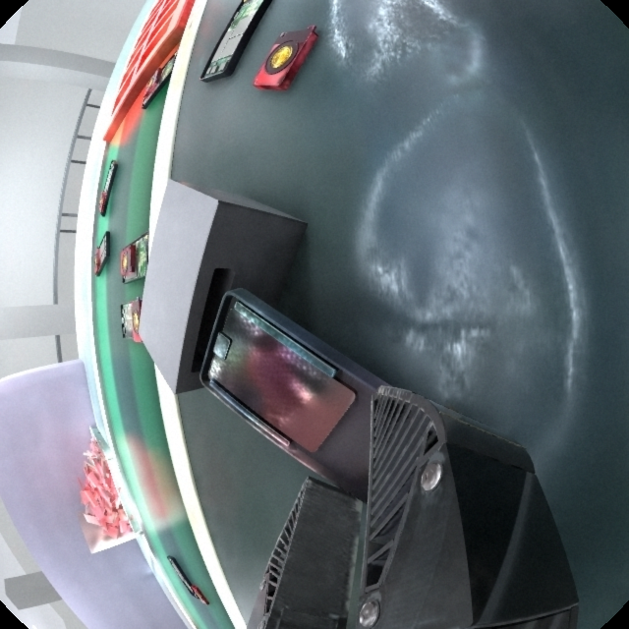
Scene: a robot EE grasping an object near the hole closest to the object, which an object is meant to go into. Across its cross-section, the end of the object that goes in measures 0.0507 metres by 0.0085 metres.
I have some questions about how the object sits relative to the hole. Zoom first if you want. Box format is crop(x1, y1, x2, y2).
crop(50, 150, 420, 520)
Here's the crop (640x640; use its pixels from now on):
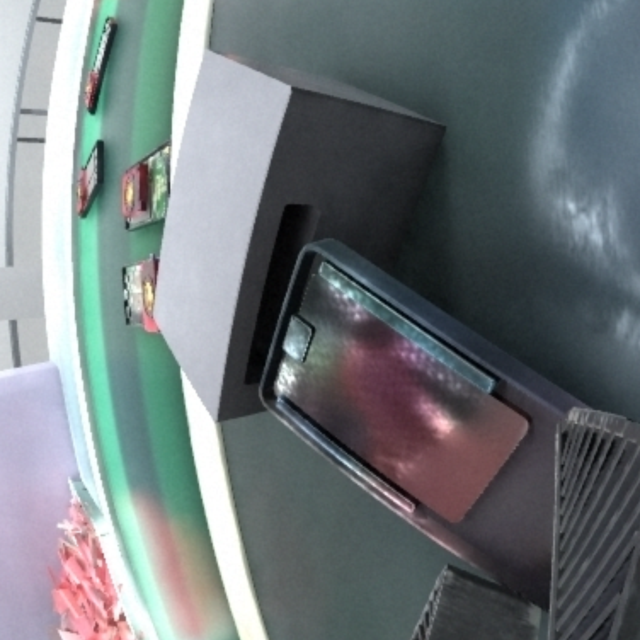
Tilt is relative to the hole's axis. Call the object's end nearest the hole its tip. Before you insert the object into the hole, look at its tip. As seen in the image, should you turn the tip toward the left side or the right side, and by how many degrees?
The right side, 8 degrees
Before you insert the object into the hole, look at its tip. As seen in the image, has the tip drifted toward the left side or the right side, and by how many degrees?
The left side, 8 degrees
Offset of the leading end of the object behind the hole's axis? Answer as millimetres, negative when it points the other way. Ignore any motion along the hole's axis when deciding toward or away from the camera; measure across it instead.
0
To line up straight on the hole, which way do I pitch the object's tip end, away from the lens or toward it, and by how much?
Away from the lens, 16°
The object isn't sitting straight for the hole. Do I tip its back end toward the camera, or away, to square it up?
Toward
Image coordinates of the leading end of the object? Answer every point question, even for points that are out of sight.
(286, 321)
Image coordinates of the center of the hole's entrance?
(278, 301)
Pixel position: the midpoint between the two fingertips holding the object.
(549, 513)
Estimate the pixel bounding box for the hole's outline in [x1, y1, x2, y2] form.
[243, 203, 322, 385]
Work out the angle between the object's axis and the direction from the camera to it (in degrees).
63
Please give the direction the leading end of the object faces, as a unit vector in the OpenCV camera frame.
[-0.81, -0.53, 0.24]
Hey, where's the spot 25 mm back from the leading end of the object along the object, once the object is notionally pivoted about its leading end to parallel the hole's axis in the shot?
(345, 384)
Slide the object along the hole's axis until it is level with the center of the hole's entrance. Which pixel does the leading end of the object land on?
(273, 307)
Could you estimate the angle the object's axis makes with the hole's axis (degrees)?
17
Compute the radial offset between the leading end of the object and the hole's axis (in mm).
2
